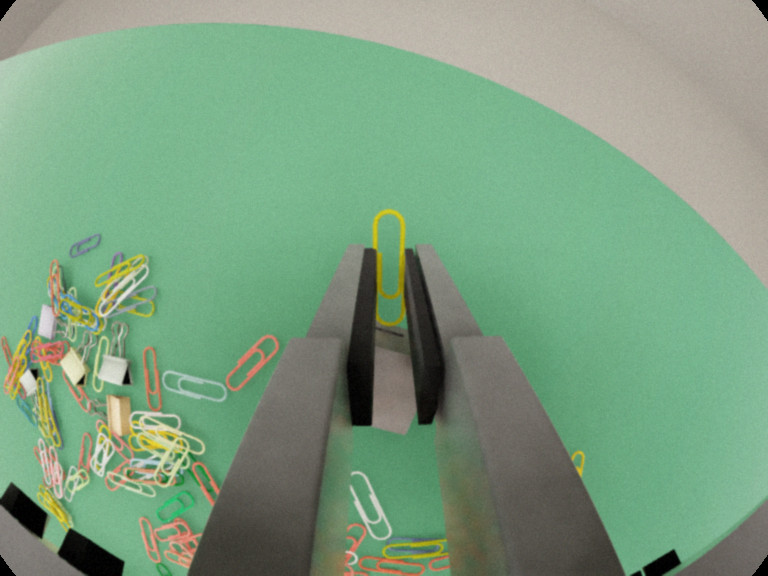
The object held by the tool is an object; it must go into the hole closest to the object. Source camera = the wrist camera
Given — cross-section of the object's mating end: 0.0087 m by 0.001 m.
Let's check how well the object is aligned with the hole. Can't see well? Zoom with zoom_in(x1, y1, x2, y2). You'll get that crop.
zoom_in(320, 190, 470, 340)
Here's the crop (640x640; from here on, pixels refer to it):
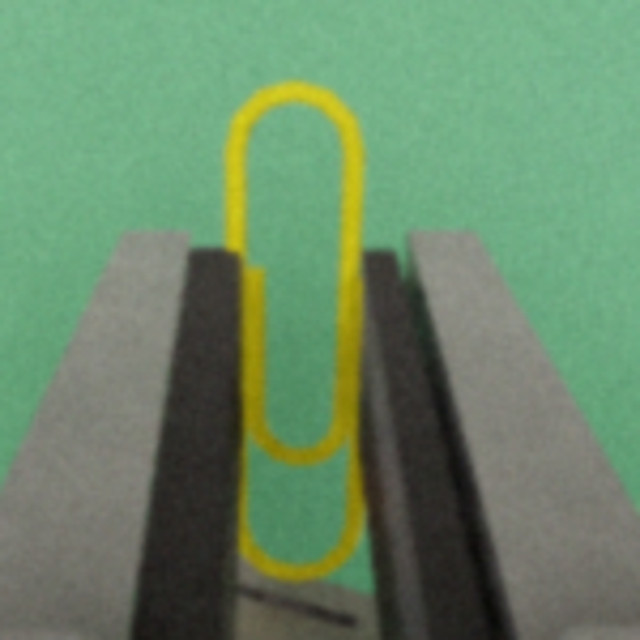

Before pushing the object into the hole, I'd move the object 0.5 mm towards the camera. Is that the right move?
Not yet. Swing the object's back end 13° right and 8° away from the camera, pivoting on its leading end. Turn it 5° clockwise, as seen from its back end. Then make that move, and push it straight in.

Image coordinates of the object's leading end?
(295, 581)

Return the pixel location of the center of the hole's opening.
(293, 605)

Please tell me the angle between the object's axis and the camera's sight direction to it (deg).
56

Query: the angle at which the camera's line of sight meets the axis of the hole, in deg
62

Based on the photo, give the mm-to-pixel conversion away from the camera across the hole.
7.1

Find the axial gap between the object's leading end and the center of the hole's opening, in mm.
1.4

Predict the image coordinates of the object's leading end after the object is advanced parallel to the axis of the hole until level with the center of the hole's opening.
(289, 600)

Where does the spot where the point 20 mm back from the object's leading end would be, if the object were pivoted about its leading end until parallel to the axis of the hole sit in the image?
(384, 295)
